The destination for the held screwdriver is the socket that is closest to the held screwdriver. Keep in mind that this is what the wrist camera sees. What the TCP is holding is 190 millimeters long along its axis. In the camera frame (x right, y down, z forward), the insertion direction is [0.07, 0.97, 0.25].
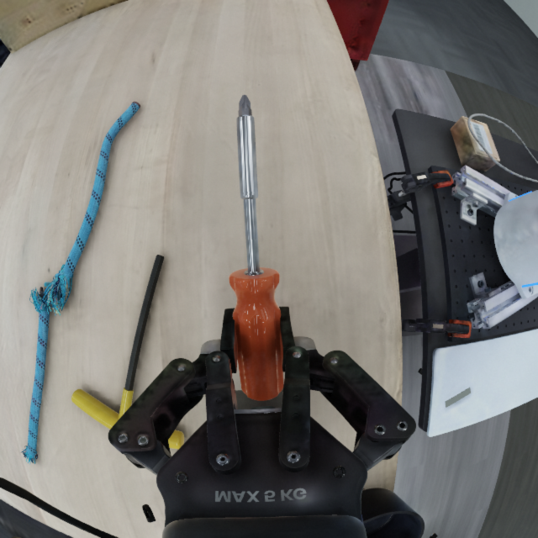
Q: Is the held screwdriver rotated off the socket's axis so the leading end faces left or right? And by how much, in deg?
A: Left, 1 degree
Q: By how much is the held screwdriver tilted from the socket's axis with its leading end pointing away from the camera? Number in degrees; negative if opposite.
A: 0
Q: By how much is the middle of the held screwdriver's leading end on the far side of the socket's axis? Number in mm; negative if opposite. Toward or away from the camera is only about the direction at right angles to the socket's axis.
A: 20.0
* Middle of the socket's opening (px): (263, 420)
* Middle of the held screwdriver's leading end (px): (262, 390)
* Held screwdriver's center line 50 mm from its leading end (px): (257, 327)
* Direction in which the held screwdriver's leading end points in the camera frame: [0.05, 0.97, 0.24]
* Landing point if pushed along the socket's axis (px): (263, 401)
